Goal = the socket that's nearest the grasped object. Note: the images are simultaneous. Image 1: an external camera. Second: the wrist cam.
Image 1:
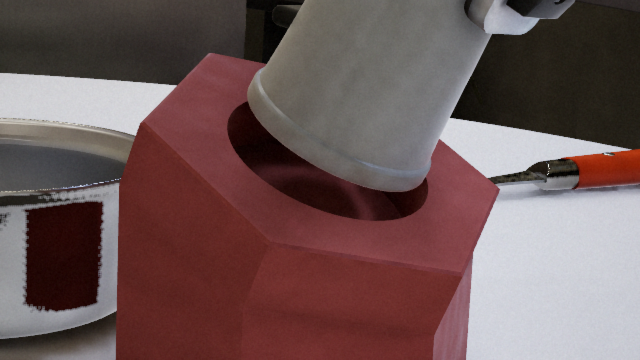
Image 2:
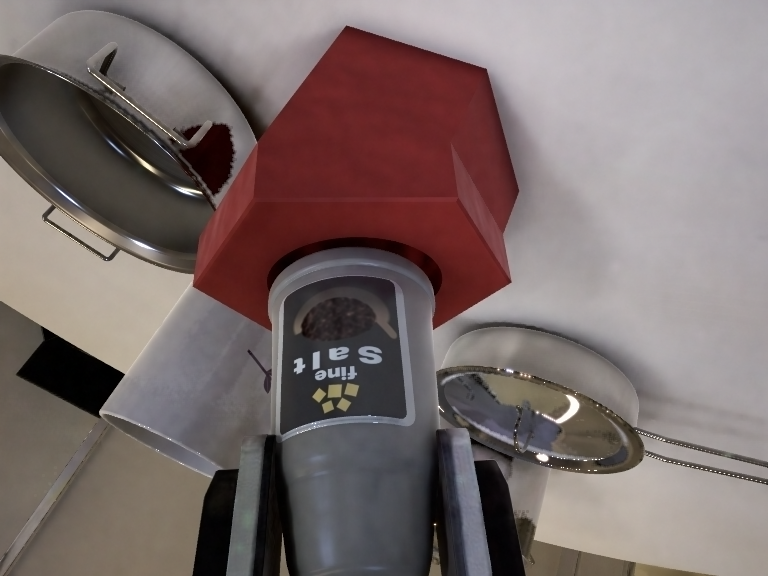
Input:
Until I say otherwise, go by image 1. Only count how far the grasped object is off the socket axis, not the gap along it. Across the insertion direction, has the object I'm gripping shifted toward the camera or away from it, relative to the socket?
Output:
It has shifted away from the camera.
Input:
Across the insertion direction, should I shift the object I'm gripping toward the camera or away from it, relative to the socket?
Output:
I should shift it toward the camera.
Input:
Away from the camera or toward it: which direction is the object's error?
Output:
Away from the camera.
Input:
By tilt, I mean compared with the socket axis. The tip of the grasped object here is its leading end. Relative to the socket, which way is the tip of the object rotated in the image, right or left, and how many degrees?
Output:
Left, 6 degrees
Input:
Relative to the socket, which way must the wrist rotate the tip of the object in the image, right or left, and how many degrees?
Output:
Right, 6 degrees
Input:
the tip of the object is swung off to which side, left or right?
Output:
left
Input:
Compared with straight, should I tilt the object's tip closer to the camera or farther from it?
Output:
Farther from the camera.
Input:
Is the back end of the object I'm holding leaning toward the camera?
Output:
No.
